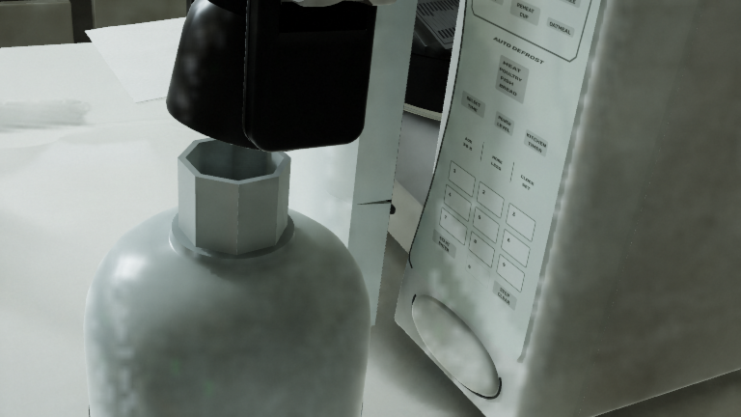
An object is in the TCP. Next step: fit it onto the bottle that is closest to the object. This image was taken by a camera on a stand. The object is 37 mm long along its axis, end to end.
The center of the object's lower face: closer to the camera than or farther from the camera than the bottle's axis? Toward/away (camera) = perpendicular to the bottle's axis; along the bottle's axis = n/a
closer
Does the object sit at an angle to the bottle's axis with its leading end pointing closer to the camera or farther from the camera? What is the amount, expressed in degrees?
closer, 8°
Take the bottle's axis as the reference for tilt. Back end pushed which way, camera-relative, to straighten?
Toward the camera.
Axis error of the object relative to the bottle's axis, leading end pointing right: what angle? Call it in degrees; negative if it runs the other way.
-13
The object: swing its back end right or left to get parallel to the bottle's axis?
left
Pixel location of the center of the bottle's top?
(235, 157)
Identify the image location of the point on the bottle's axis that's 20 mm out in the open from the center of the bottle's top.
(237, 63)
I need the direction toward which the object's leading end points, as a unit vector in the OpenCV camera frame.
[-0.31, 0.89, 0.33]
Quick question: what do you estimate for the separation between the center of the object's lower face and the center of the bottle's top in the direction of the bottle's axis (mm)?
9 mm
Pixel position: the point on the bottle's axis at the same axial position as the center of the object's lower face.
(236, 118)
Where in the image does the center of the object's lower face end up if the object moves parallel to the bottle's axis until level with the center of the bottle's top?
(235, 165)
